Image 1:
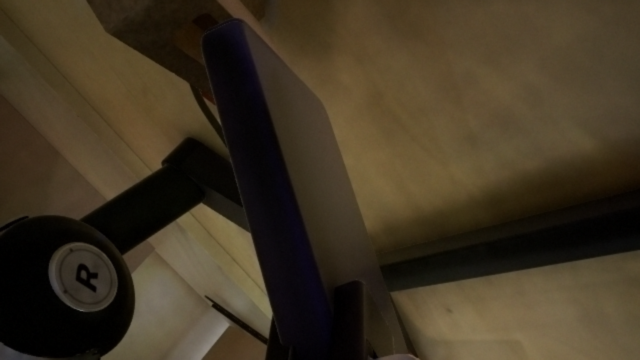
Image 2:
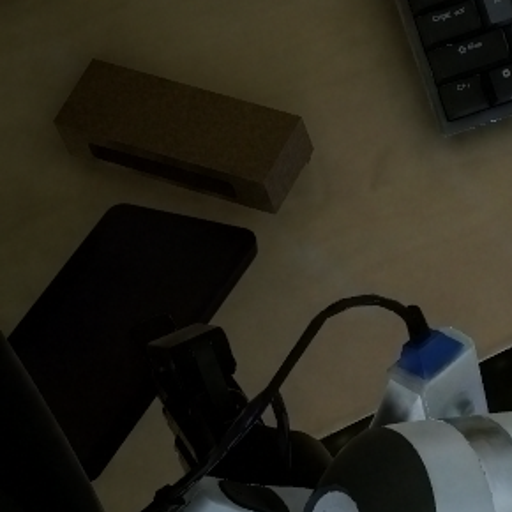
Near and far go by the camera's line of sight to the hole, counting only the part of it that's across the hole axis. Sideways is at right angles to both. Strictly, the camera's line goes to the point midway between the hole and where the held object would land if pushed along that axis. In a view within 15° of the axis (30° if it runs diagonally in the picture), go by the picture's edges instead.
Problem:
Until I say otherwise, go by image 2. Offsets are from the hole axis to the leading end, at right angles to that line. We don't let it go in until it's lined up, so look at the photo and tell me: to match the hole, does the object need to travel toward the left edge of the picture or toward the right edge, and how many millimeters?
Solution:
Toward the left edge, 25.1 mm
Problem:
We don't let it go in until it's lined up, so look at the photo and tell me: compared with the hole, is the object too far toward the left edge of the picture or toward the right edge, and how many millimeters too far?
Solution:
Toward the right edge, 25.1 mm
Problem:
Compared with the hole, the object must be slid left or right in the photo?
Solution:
Left
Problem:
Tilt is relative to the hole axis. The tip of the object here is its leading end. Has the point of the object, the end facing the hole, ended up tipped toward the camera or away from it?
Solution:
Away from it
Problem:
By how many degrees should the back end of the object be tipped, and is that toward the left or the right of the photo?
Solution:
5°, toward the right.
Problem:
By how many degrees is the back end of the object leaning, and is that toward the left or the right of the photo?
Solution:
5°, toward the left.
